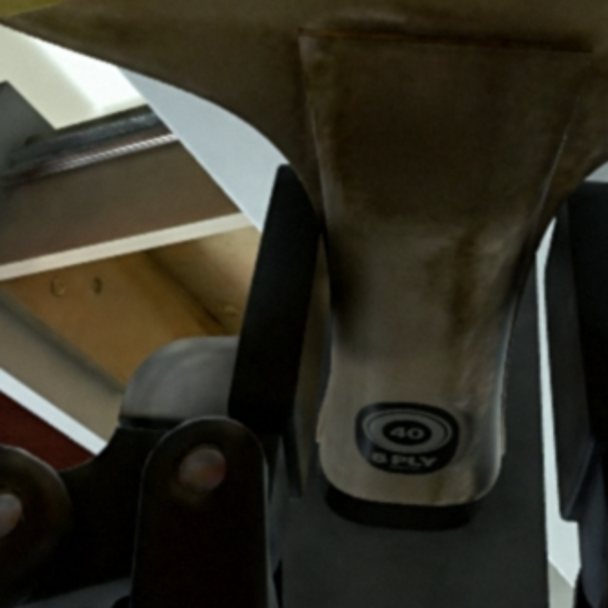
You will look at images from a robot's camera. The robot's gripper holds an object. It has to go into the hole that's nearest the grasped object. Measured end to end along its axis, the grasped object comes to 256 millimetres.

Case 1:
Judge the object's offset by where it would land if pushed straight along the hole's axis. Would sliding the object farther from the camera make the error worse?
No

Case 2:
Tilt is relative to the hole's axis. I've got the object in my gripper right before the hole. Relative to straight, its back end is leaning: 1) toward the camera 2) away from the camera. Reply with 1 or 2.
1
